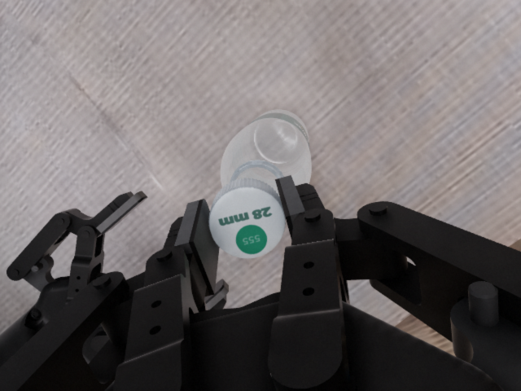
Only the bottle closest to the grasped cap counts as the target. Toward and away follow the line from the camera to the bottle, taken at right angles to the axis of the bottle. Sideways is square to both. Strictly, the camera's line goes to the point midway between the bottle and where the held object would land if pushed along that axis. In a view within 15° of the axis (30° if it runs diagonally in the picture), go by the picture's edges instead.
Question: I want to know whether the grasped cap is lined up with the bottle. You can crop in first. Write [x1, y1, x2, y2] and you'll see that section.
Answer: [170, 120, 320, 270]
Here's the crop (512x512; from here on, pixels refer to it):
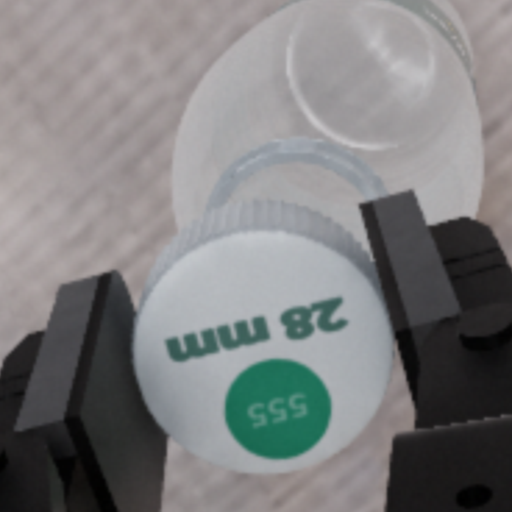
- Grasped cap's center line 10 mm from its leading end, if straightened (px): (253, 345)
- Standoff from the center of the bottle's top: 34.2 mm
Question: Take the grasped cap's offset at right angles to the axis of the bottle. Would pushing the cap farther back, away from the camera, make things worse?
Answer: No
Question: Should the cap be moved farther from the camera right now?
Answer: Yes
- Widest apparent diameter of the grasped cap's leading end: 249 px
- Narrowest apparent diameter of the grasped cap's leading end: 237 px
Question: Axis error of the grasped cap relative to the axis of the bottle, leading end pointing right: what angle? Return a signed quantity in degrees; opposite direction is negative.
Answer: -6
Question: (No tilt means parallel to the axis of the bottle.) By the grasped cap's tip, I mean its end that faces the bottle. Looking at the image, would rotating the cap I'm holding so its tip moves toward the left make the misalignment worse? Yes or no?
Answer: Yes
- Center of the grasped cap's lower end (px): (264, 320)
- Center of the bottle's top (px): (288, 264)
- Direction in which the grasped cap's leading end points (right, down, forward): [-0.01, -0.24, 0.97]
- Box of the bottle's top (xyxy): [202, 179, 374, 347]
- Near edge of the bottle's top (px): (325, 186)
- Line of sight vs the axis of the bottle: 16 degrees
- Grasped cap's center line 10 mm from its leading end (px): (263, 344)
